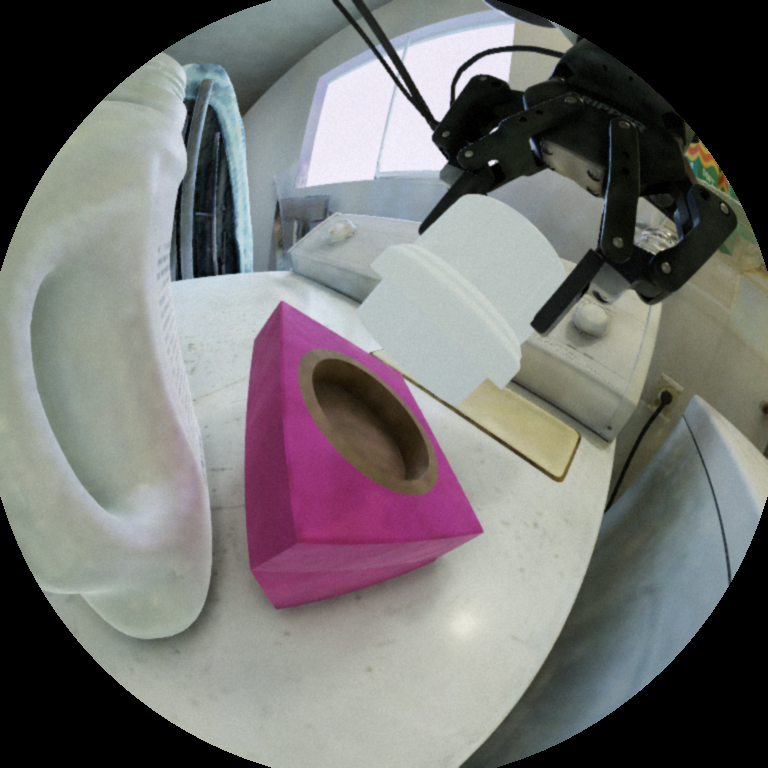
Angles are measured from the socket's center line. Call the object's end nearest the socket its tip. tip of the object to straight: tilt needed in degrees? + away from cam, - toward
+2°
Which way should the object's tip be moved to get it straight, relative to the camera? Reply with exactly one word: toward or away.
away
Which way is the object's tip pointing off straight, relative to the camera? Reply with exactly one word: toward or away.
toward
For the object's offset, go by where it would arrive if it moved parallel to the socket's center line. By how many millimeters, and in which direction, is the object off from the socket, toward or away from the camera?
15.1 mm away from the camera
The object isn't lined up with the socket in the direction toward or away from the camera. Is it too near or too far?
Too far
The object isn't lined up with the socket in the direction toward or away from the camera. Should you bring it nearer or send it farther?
Nearer
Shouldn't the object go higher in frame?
No
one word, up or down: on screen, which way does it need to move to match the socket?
down
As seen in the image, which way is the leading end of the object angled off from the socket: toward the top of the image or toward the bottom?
bottom
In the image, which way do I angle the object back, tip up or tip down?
Tip up
